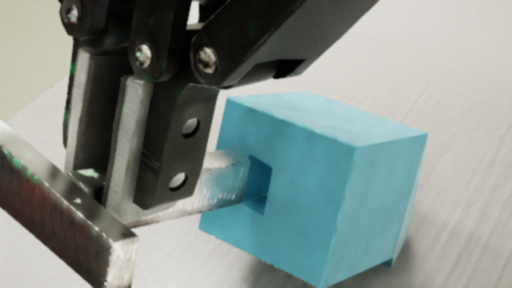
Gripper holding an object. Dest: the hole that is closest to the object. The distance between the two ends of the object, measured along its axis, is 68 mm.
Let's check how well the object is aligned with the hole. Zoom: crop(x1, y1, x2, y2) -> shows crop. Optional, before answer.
crop(170, 100, 310, 240)
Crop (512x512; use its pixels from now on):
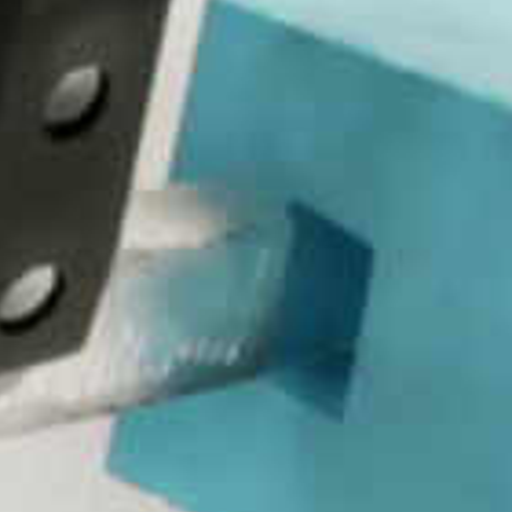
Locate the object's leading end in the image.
(248, 275)
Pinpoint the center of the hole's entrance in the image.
(314, 309)
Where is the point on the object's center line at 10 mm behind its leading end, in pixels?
(160, 290)
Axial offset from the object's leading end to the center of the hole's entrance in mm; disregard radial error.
7.1 mm
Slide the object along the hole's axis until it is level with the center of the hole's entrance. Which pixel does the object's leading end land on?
(299, 264)
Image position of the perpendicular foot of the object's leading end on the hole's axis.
(263, 321)
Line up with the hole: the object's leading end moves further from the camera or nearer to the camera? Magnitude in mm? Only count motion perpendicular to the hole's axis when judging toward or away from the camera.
0.5 mm nearer
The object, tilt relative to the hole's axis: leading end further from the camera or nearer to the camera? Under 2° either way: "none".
nearer
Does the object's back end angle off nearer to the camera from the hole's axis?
no
